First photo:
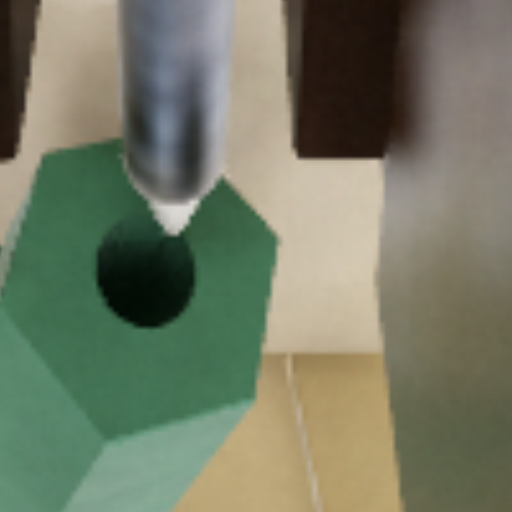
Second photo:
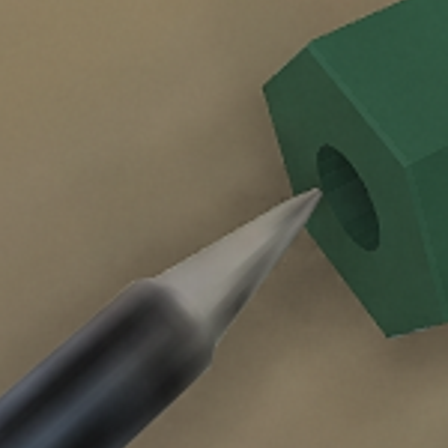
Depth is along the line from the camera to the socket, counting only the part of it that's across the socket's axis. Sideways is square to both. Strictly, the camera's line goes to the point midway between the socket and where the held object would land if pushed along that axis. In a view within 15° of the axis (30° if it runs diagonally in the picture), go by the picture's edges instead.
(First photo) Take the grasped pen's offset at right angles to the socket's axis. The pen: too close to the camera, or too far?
Too far

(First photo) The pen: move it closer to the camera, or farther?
Closer

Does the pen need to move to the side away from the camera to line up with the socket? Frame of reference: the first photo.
No

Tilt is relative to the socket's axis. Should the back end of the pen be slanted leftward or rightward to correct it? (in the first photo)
It should be slanted rightward.

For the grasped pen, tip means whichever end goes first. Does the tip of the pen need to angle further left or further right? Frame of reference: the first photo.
Further left

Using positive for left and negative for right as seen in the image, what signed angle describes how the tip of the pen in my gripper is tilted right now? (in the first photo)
-12°

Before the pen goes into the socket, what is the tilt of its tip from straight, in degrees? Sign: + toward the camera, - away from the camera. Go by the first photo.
-11°

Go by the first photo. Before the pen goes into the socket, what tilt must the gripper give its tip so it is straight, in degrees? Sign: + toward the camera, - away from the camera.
+11°

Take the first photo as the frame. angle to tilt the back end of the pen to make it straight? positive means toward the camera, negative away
-11°
